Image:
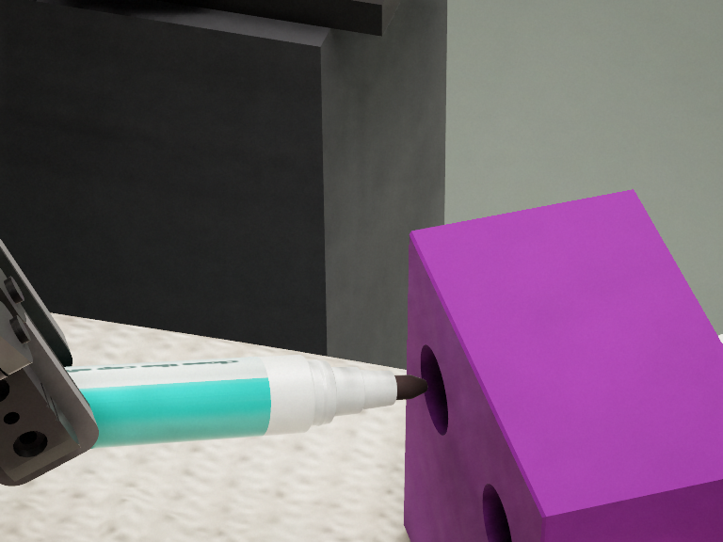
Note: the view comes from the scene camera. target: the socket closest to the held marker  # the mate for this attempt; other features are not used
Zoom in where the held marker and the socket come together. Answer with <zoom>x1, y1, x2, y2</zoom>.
<zoom>150, 232, 460, 542</zoom>
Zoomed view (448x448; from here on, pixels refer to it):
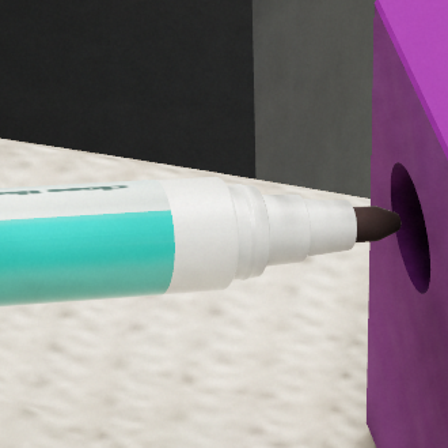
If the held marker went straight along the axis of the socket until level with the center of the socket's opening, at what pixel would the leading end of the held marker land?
(410, 219)
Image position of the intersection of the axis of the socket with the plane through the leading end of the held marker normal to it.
(399, 230)
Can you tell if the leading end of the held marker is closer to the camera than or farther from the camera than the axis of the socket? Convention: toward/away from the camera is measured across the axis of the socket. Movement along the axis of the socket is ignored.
Closer
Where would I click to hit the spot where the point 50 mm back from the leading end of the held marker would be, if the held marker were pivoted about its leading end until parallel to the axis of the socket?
(55, 291)
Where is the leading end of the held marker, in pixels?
(399, 222)
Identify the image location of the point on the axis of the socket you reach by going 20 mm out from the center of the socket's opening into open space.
(274, 255)
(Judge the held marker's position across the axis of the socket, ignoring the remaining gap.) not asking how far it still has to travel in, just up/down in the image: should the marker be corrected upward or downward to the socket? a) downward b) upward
a
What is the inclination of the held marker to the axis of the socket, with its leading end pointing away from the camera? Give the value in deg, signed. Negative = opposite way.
+8
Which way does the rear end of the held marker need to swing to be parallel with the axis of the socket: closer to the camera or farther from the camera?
Farther
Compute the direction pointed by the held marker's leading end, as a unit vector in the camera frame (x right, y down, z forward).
[0.94, -0.04, 0.34]
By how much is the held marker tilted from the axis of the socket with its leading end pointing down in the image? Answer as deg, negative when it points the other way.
+7
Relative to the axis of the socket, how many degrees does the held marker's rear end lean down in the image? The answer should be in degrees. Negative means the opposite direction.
-7
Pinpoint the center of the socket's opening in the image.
(410, 228)
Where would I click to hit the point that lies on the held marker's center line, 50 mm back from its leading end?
(60, 243)
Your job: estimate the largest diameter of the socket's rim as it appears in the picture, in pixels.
134 px
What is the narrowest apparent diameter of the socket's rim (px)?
31 px
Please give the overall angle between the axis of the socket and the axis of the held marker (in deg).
11°
